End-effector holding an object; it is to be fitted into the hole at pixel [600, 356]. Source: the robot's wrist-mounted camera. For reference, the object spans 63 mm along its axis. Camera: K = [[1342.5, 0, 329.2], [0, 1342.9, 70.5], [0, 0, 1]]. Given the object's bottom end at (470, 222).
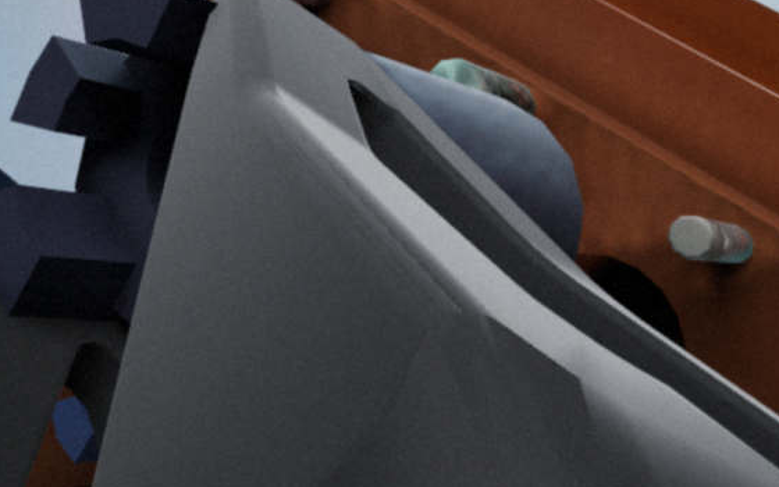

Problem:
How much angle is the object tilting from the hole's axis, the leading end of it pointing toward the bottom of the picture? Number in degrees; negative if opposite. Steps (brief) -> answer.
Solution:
Leading end at (470, 222)
50 mm back along its center line: (196, 177)
If it were straight, that would be at (236, 192)
The difference has a component of 17.8 px toward the top of the picture
At about 11.94 px/mm, that's 17.8 / 11.94 = 1.5 mm
Its rear end leans asin(1.5 / 50) = 2° that way, so its leading end points toward the bottom of the picture
=> +2

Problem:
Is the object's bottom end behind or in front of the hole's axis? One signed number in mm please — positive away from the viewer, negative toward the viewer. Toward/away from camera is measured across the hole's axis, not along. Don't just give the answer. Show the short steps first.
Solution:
Leading end at (470, 222), hole at (600, 356)
Gap along the axis ≈ 56.9 mm
Pushed straight in, it lands at (615, 240)
Its miss has a component of 18.4 px toward the viewer
Scale that way ≈ 6.45 px/mm
Offset = 18.4 / 6.45 = 2.9 mm
=> -2.9

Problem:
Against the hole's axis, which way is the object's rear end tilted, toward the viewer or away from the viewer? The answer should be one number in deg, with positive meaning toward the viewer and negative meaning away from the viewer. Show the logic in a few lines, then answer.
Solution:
If it were straight, the object would be seen about 23° from end-on
It's seen about 28° from end-on
Its rear end leans 28 - 23 = 5° away from the viewer, so its leading end points toward the viewer
=> -5

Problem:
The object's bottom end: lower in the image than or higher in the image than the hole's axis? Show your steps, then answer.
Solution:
Leading end at (470, 222), hole at (600, 356)
Gap along the axis ≈ 56.9 mm
Pushed straight in, it lands at (615, 240)
Its miss has a component of 115.9 px toward the top of the picture
Scale that way ≈ 6.71 px/mm
Offset = 115.9 / 6.71 = 17.3 mm
=> higher

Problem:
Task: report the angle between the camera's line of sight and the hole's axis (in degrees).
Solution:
18°

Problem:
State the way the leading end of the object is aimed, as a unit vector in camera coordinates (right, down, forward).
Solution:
[0.55, 0.17, 0.82]

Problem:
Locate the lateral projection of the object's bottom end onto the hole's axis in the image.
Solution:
(449, 375)

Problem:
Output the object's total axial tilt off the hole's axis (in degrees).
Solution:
5°
